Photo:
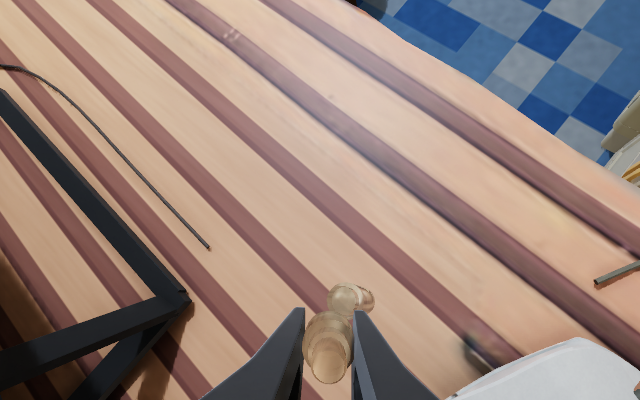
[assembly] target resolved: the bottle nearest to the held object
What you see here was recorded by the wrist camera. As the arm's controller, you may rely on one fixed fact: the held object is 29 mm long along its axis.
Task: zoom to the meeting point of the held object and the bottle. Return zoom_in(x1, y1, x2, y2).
zoom_in(210, 240, 370, 400)
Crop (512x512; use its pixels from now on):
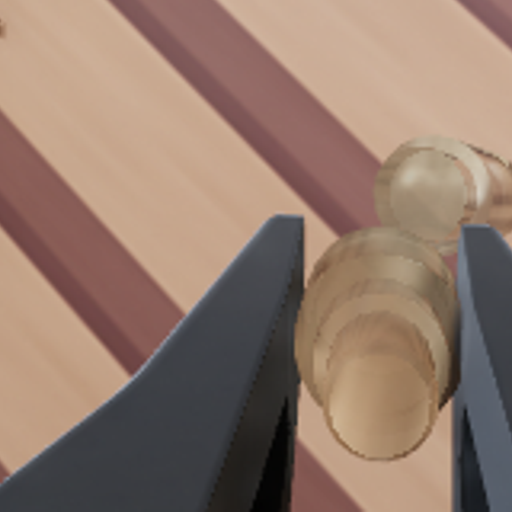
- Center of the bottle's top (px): (419, 194)
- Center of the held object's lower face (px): (381, 305)
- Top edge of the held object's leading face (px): (380, 225)
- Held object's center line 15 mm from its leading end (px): (380, 349)
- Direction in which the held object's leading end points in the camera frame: [0.03, 0.11, 0.99]
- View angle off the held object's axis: 13 deg
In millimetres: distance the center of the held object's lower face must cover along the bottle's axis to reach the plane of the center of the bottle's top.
Hard to tell from nearly end-on: probably 12 to 28 mm. A side view would help.
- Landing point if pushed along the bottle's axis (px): (422, 287)
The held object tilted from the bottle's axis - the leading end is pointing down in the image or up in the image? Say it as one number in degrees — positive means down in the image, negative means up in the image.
-8
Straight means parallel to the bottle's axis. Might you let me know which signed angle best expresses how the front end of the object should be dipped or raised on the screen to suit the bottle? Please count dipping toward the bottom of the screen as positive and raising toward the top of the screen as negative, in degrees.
+8°
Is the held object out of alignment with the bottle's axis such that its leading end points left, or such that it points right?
Left
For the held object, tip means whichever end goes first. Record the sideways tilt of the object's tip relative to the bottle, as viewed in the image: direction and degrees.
Left, 11°
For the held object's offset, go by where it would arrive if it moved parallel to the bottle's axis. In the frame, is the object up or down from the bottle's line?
It's down from the line in the frame.
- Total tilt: 13 deg
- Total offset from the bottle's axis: 9.7 mm
